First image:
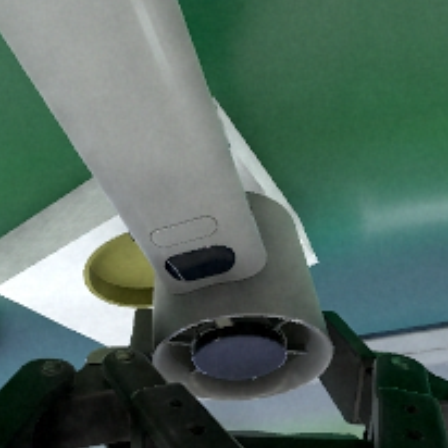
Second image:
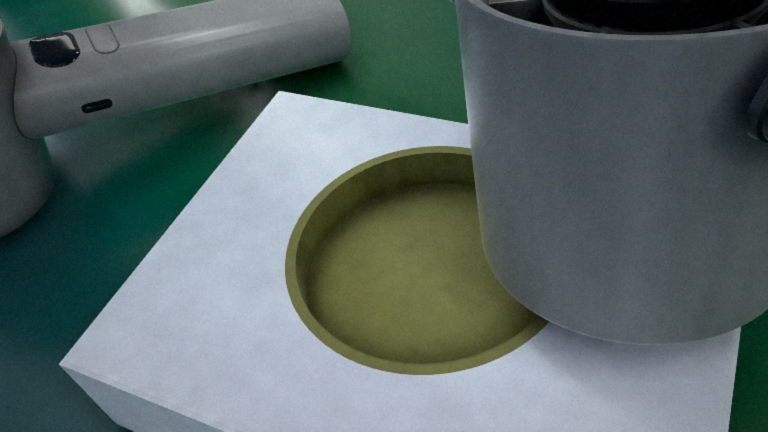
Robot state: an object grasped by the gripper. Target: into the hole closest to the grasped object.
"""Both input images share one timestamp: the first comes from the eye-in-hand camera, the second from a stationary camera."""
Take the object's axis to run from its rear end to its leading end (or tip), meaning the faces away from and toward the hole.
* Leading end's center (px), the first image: (224, 241)
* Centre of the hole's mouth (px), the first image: (152, 271)
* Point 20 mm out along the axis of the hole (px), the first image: (158, 309)
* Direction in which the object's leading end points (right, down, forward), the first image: [0.02, -0.76, 0.65]
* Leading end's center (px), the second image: (628, 233)
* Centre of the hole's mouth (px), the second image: (426, 244)
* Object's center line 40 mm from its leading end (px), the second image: (647, 37)
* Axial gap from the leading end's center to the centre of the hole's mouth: 8.9 mm
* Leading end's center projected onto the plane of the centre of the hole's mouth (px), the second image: (622, 262)
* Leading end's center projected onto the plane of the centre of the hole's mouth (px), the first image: (219, 224)

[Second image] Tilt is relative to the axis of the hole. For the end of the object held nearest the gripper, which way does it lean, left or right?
left

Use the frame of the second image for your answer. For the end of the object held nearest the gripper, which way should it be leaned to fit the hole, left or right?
right

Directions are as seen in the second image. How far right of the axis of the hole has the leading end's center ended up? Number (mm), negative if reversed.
+39.6

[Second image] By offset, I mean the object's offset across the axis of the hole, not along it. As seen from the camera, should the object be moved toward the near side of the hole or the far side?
far

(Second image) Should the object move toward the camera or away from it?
away

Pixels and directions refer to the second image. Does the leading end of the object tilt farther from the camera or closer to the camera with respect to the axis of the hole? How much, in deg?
Closer, 8.2 degrees

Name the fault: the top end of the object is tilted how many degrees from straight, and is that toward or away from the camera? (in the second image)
8.2 degrees away from the camera

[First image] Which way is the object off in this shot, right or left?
It's off to the right.

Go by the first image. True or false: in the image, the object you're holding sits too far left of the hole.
False
